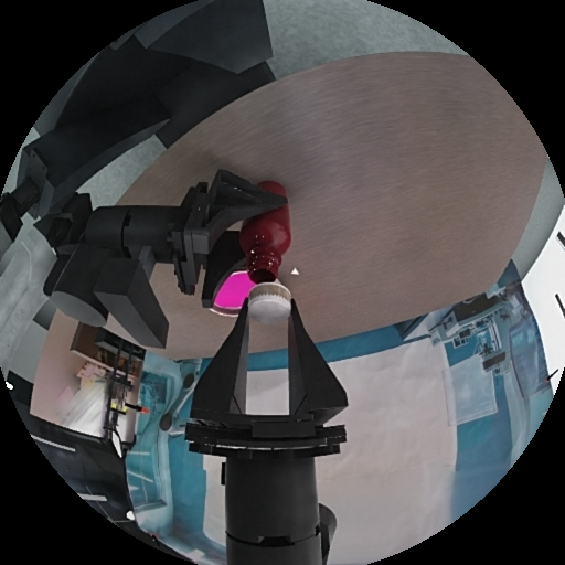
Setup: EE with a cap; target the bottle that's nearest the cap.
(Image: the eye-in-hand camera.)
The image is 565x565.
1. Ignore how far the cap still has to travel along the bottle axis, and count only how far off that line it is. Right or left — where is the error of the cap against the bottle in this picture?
Right
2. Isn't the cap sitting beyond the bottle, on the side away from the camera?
No
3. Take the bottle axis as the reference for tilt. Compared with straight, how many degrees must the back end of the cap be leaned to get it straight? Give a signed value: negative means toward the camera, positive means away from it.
+6°
